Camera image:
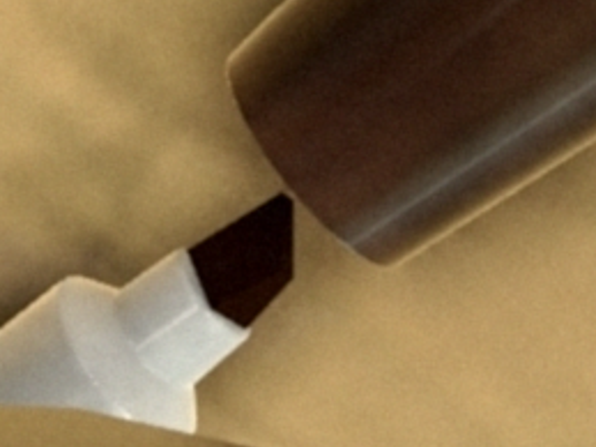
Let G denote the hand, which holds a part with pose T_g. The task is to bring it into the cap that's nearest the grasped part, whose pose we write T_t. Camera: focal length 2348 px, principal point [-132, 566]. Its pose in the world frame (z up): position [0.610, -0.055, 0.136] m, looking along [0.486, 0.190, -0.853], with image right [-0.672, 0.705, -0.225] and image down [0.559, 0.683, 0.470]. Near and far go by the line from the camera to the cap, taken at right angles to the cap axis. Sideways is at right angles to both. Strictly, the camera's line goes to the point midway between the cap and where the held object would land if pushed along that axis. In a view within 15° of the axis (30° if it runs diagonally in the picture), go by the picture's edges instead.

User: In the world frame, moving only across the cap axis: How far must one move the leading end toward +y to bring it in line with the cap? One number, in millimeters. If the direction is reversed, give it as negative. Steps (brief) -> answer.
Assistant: Move toward the bottom of the picture ≈ -2.0 mm, along [0.03, 0.98, 0.22]
Move away from the viewer ≈ -0.4 mm, along [0.00, 0.22, -0.98]
y: -2.0 × 0.98 + -0.4 × 0.22 = -2.0 mm
Answer: -2.0
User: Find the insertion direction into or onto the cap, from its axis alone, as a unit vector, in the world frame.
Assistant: [-1.00, 0.03, 0.00]
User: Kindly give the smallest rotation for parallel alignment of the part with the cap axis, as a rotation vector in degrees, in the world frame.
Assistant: [0, 0, 0]
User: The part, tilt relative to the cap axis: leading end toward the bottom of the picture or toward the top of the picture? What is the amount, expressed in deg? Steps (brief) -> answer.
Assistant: Leading end at [298, 218]
10 mm back along its center line: [168, 319]
If it were straight, that would be at [168, 319]
The difference has a component of 0.4 px toward the top of the picture
At about 16.65 px/mm, that's 0.4 / 16.65 = 0.0 mm
Its back end leans asin(0.0 / 10) = 0° that way
Answer: 0 degrees
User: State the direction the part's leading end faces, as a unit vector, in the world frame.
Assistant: [-1.00, 0.03, 0.01]
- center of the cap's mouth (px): [313, 161]
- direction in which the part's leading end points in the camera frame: [0.69, -0.54, -0.49]
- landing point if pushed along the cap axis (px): [336, 187]
